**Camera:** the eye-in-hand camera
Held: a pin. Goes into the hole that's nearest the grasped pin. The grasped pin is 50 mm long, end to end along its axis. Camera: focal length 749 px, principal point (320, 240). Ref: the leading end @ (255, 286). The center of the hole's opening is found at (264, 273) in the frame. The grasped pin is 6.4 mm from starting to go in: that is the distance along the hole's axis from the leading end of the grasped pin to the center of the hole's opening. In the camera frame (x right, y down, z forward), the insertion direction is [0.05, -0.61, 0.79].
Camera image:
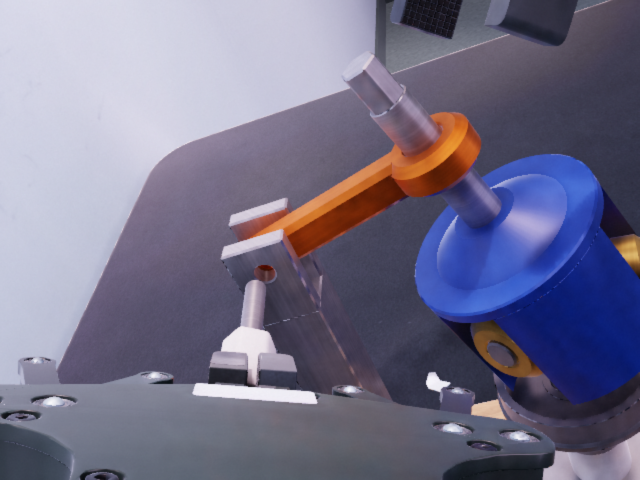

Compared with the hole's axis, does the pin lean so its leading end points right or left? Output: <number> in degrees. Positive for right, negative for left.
-2

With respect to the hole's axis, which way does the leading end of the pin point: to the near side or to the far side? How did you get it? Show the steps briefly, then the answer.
If it were straight, the pin would be seen about 42° from end-on
It's seen about 33° from end-on
Its tail end leans 42 - 33 = 9° to the near side, so its leading end points to the far side
Answer: far side

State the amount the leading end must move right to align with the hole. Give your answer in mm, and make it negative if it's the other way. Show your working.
Leading end at (255, 286), hole at (264, 273)
Gap along the axis ≈ 6.4 mm
Pushed straight in, it lands at (258, 272)
Its miss has a component of 6.2 px left
Scale that way ≈ 3.35 px/mm
Offset = 6.2 / 3.35 = 1.9 mm
Answer: 1.9
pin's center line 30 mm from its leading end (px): (249, 350)
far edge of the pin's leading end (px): (254, 295)
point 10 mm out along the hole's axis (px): (260, 296)
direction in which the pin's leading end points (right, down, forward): [-0.01, -0.50, 0.87]
